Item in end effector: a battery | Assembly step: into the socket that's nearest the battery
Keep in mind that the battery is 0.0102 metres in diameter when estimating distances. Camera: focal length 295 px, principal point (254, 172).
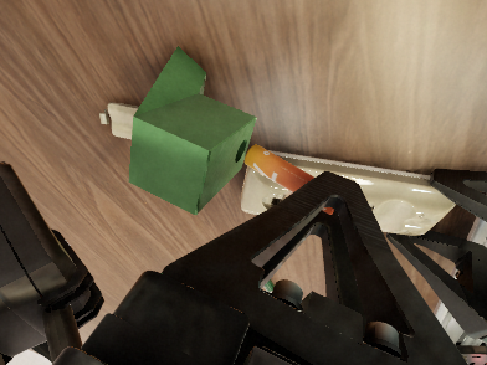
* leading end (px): (250, 153)
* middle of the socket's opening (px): (241, 150)
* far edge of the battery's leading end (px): (253, 155)
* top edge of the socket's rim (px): (246, 139)
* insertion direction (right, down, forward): [-0.90, -0.41, 0.17]
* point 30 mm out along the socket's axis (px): (305, 179)
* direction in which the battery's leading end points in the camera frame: [-0.82, -0.49, 0.29]
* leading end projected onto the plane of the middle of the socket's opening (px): (243, 150)
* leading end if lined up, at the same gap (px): (248, 154)
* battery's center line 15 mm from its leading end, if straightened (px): (281, 167)
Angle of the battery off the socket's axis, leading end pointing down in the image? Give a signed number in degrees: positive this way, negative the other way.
-6
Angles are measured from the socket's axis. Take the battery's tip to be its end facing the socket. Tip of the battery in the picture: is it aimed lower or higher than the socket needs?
higher
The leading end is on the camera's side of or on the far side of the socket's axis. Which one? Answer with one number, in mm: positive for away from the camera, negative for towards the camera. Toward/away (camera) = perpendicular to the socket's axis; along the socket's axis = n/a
3
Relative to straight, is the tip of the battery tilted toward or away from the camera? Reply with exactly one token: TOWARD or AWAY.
AWAY
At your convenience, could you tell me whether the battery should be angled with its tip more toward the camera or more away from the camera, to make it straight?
Toward
